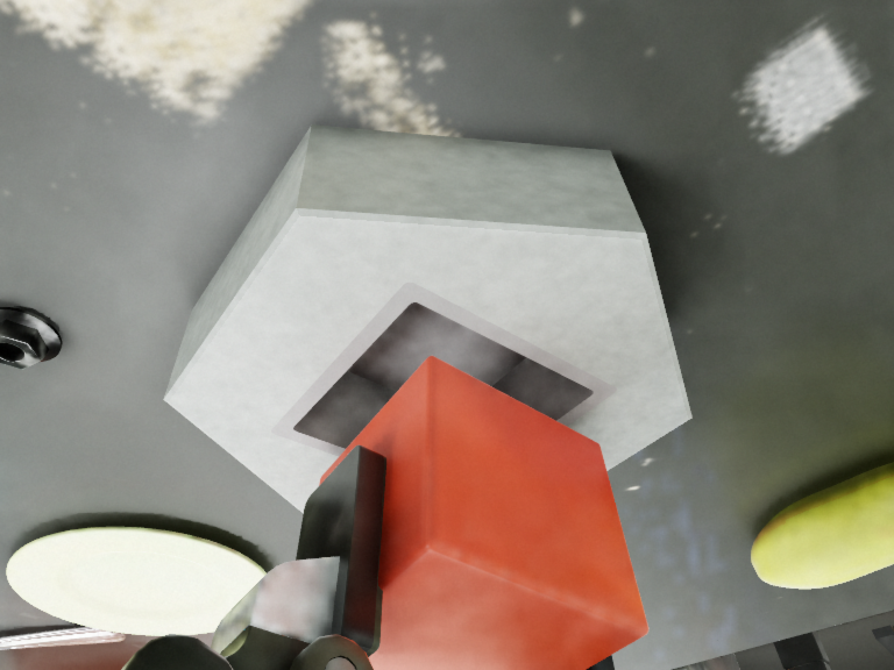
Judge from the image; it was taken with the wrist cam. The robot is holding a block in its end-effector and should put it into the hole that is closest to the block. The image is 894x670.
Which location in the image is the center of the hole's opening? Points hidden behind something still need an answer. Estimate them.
x=441, y=411

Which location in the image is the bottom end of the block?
x=457, y=459

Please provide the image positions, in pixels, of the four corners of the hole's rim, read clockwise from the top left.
x=413, y=300, x=595, y=392, x=461, y=489, x=291, y=429

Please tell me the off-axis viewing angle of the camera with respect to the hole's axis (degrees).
53

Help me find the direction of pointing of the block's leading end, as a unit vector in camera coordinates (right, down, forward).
[-0.01, -0.62, 0.79]

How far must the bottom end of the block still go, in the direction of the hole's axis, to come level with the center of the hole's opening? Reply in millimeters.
5.4 mm

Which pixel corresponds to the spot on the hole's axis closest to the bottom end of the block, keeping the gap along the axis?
x=442, y=431

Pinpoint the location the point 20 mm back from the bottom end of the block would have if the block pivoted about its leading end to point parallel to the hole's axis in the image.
x=463, y=541

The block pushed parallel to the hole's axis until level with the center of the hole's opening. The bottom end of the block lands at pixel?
x=456, y=440

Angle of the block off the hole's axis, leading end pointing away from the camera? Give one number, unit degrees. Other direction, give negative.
8

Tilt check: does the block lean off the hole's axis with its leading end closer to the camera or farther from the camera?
farther

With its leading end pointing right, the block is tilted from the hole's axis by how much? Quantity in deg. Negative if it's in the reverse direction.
2

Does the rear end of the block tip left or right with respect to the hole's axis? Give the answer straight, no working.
left

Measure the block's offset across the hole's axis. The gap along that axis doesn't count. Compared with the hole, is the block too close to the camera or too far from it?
Too far

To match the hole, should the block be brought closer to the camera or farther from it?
Closer

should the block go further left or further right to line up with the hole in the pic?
further left

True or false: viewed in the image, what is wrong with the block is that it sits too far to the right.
True
